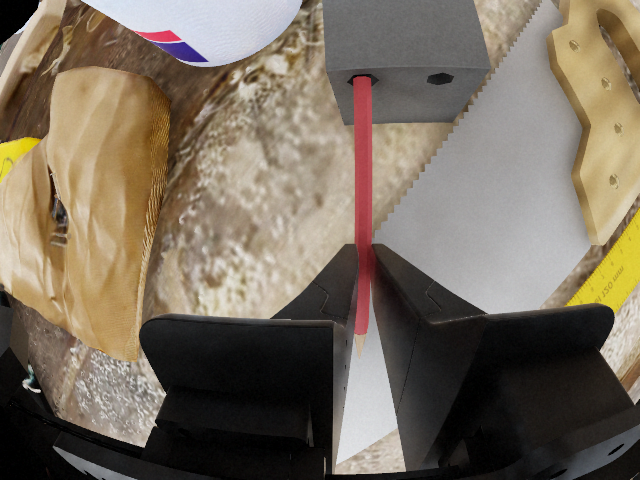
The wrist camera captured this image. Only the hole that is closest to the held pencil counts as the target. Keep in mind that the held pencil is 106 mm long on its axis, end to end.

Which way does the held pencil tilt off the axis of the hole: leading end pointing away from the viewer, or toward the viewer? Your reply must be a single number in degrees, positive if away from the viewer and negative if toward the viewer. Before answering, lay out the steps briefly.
If it were straight, the held pencil would be seen about 64° from end-on
It's seen about 74° from end-on
Its back end leans 74 - 64 = 10° away from the viewer, so its leading end points toward the viewer
So: -10

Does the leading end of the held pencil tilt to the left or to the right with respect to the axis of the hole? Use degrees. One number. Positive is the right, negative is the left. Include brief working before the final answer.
Leading end at [362, 78]
50 mm back along its center line: [363, 223]
If it were straight, that would be at [370, 225]
The difference has a component of 7.7 px to the left
At about 3.03 px/mm, that's 7.7 / 3.03 = 2.5 mm
Its back end leans asin(2.5 / 50) = 3° that way, so its leading end points to the right
So: 3

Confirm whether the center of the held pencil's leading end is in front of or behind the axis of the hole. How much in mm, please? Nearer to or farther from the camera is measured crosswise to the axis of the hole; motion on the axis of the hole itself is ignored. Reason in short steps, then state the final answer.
Leading end at [362, 78], hole at [363, 81]
Gap along the axis ≈ 0.6 mm
Pushed straight in, it lands at [362, 77]
Its miss has a component of 4.1 px toward the viewer
Scale that way ≈ 1.24 px/mm
Offset = 4.1 / 1.24 = 3.3 mm
So: 3.3 mm in front

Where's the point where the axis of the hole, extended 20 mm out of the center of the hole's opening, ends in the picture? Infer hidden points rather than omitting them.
[367, 134]

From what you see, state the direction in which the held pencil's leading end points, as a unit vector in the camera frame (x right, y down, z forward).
[-0.01, -0.97, -0.23]

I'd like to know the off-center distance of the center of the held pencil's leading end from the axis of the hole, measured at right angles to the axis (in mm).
3.3
